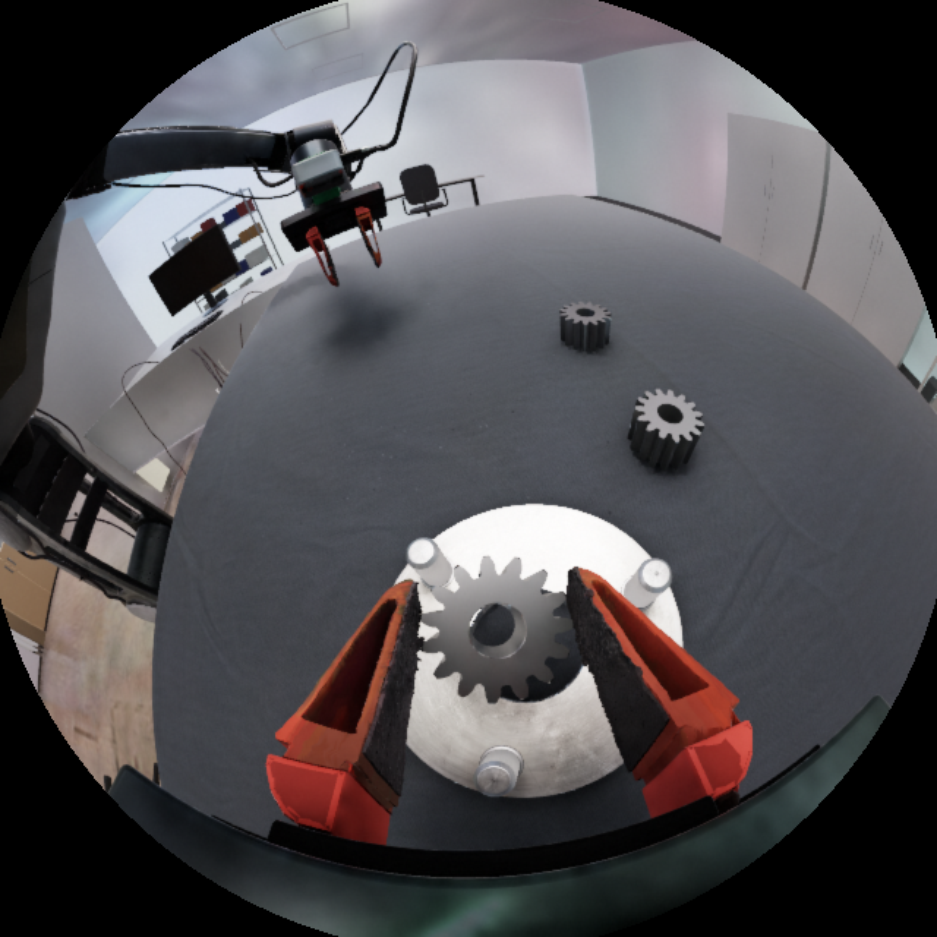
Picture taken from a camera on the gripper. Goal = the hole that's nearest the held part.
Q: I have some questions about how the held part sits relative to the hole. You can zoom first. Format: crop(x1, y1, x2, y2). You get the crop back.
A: crop(320, 490, 640, 810)
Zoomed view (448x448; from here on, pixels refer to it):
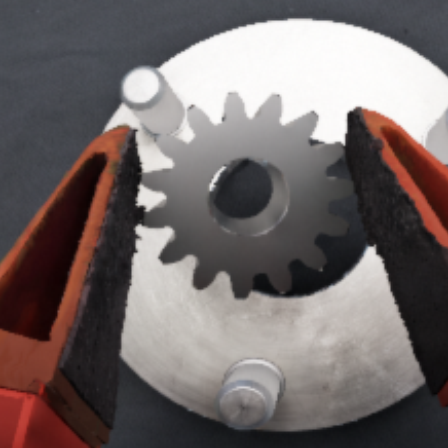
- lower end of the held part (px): (241, 188)
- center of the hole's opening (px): (290, 215)
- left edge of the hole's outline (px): (205, 219)
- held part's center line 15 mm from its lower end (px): (245, 193)
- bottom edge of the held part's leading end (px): (241, 271)
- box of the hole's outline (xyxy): [206, 137, 373, 297]
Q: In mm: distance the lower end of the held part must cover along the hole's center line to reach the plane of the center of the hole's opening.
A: Can't tell exactly from nearly end-on: roughly 26 to 41 mm. A look from the side would settle it.
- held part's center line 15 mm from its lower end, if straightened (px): (232, 176)
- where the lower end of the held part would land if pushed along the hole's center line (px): (253, 205)
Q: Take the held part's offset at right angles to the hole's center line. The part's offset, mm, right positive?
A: -10.8 mm
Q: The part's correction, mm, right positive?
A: 10.8 mm
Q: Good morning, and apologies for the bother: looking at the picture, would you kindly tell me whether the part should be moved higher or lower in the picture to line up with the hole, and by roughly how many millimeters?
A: Lower, by 4.0 mm
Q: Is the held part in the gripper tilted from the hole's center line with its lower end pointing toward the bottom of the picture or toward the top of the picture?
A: up
